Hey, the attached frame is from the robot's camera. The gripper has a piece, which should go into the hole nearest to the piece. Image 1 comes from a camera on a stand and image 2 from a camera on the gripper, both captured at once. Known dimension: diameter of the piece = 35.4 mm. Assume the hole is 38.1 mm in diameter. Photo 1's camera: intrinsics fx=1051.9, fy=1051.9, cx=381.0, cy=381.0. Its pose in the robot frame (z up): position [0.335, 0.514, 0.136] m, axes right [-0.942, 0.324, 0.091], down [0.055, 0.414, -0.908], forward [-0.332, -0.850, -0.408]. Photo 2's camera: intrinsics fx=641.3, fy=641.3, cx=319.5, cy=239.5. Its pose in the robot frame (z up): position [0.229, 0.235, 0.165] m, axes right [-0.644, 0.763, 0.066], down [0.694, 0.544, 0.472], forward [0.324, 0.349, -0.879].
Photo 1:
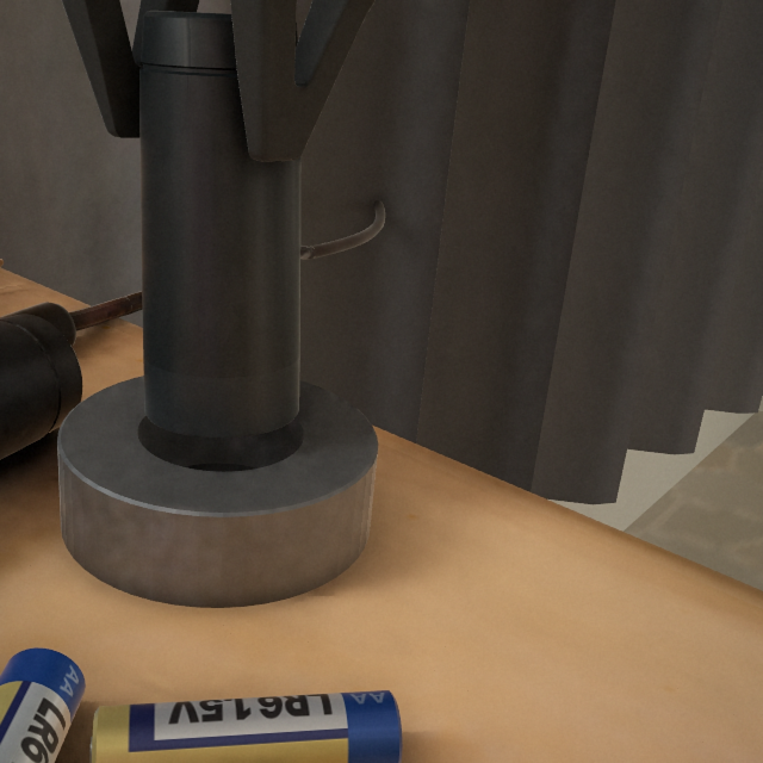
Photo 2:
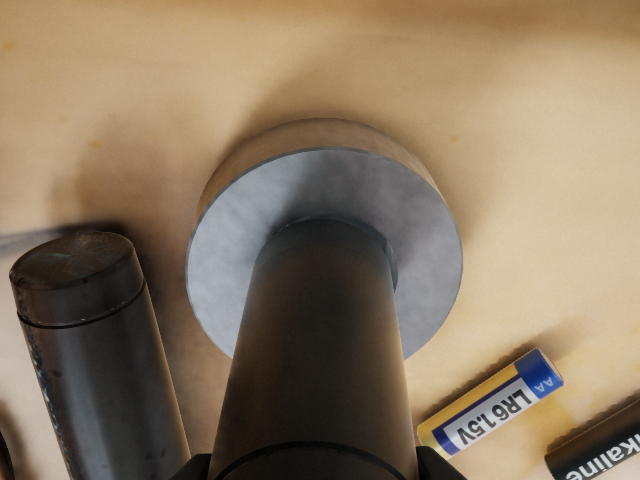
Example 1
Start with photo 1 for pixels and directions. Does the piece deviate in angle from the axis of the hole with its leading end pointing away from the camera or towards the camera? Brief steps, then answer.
Leading end at [222, 409]
50 mm back along its center line: [221, 193]
If it were straight, that would be at [229, 198]
The difference has a component of 5.9 px away from the camera
At about 1.2 px/mm, that's 5.9 / 1.2 = 4.9 mm
Its rear end leans asin(4.9 / 50) = 6° that way, so its leading end points towards the camera
So: Towards
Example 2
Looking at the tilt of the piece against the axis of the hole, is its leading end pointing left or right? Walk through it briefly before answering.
Leading end at [222, 409]
50 mm back along its center line: [221, 193]
If it were straight, that would be at [229, 198]
The difference has a component of 8.4 px left
At about 4.71 px/mm, that's 8.4 / 4.71 = 1.8 mm
Its rear end leans asin(1.8 / 50) = 2° that way, so its leading end points right
So: Right
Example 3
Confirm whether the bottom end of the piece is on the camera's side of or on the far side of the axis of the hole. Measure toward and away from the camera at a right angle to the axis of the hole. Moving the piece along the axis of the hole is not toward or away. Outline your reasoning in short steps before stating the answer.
Photo 1: leading end at [222, 409], hole at [221, 431]
Photo 2: leading end at [321, 281], hole at [326, 279]
Let g be the gap along the axis, d the offset away from photo 1's camera, and s the offset to the right in photo 1
s ≈ 0.0 mm
In photo 1 it looks 4.9 mm out along the axis: 0.89 g + 0.46 d = 4.9
In photo 2 it looks 0.5 mm out along the axis: 0.53 g - 0.73 d - 0.43 s = 0.5
Solving: g = 4.3 mm, d = 2.4 mm
So: Far side
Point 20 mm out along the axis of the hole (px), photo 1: [224, 351]
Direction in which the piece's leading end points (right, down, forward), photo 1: [-0.04, 0.95, 0.32]
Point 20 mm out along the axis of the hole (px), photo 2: [332, 324]
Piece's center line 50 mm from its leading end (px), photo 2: [316, 413]
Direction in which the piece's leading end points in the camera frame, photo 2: [0.02, -0.42, 0.91]
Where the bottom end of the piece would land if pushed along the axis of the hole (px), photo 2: [320, 273]
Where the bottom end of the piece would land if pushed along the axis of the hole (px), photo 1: [222, 426]
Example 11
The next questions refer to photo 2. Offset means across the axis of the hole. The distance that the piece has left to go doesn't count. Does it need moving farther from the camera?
Yes.
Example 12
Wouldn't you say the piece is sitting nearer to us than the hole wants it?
Yes
